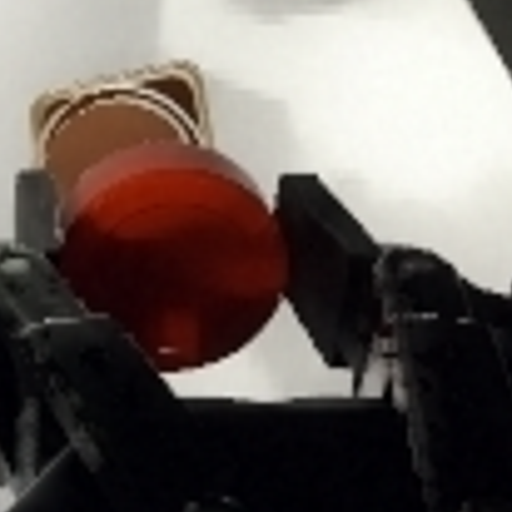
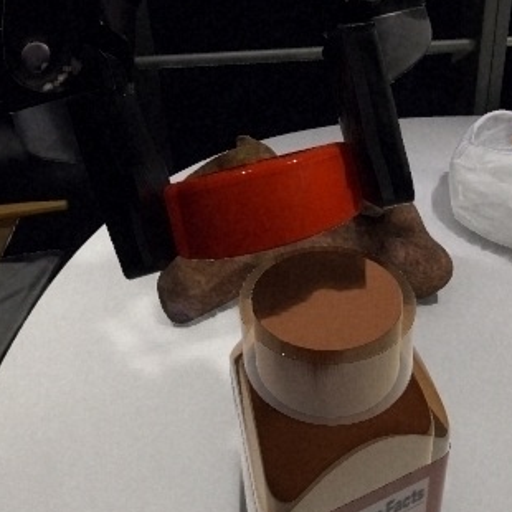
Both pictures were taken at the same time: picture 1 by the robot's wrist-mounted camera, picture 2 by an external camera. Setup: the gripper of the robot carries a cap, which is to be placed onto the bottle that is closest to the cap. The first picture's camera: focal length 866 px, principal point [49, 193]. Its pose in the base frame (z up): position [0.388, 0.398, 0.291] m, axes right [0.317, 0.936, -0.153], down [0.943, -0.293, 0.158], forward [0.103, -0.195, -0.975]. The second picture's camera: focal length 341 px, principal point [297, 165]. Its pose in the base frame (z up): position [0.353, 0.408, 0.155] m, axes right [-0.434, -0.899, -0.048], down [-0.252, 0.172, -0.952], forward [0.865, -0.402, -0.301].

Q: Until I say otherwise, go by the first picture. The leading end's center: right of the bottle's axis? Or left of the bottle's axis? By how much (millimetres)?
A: right, 10.3 mm

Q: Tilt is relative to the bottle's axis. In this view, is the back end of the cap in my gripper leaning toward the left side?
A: No

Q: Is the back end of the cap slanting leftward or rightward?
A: It slants rightward.

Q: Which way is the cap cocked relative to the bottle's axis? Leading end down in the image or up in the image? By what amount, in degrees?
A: up, 15.1°

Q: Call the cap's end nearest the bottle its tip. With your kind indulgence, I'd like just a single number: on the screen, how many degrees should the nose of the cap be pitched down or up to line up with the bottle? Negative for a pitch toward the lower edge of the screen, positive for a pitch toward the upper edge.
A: -15.1°

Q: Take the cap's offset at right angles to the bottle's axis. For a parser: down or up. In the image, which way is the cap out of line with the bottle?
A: down

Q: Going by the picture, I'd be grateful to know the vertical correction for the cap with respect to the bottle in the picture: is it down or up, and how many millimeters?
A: Up, 11.5 mm

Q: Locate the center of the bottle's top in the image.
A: [117, 177]

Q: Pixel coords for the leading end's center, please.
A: [163, 242]

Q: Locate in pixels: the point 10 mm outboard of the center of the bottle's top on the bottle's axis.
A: [114, 184]

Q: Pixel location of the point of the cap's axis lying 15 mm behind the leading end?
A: [174, 279]

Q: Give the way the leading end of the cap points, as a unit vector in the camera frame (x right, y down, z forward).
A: [-0.02, -0.41, 0.91]

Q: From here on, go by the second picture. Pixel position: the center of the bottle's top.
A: [325, 289]

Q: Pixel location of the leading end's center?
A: [272, 223]

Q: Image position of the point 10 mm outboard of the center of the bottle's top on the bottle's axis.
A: [323, 249]

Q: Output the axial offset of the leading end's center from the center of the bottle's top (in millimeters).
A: 11.6 mm

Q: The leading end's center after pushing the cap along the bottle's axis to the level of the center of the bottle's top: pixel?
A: [275, 265]

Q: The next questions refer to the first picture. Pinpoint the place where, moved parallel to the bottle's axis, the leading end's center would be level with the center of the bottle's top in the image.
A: [164, 231]

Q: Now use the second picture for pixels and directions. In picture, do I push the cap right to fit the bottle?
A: Yes

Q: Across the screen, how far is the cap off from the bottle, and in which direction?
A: 11.3 mm to the left
